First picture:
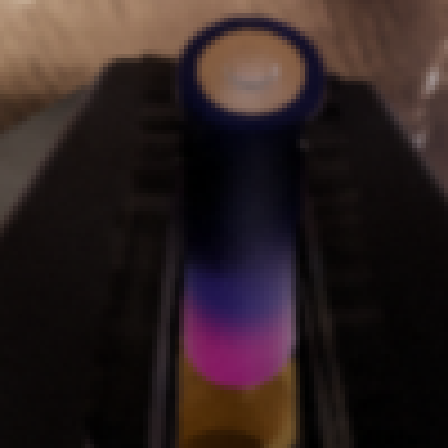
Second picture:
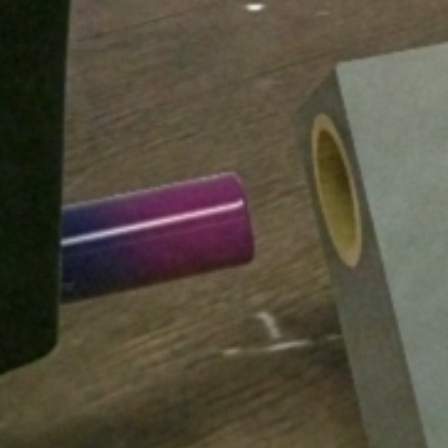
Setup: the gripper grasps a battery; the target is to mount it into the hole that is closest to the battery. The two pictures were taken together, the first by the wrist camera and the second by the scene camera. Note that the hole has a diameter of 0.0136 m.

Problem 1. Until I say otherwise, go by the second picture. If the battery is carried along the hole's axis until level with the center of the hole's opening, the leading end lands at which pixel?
(331, 198)
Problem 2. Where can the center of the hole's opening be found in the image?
(335, 190)
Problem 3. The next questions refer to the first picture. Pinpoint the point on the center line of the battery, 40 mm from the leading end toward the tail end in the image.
(249, 100)
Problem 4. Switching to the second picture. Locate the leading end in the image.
(246, 216)
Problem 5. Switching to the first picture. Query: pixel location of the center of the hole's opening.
(220, 399)
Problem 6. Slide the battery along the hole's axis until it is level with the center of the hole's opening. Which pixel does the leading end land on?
(238, 380)
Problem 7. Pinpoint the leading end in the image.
(238, 342)
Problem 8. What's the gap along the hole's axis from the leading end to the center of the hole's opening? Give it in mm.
10 mm
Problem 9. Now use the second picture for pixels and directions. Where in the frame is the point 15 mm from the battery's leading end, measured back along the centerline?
(108, 247)
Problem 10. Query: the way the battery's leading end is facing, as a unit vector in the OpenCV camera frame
[0.95, -0.18, 0.25]
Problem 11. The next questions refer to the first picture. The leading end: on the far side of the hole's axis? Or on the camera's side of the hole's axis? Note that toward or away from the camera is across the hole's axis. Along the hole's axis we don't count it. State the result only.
Far side
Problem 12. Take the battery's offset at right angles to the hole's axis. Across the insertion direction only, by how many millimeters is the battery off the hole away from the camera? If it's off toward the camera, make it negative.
+2 mm
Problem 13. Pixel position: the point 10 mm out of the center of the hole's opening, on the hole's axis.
(219, 361)
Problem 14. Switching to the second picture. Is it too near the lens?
No
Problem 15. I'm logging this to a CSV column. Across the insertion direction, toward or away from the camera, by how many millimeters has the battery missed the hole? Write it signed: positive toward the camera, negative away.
-3
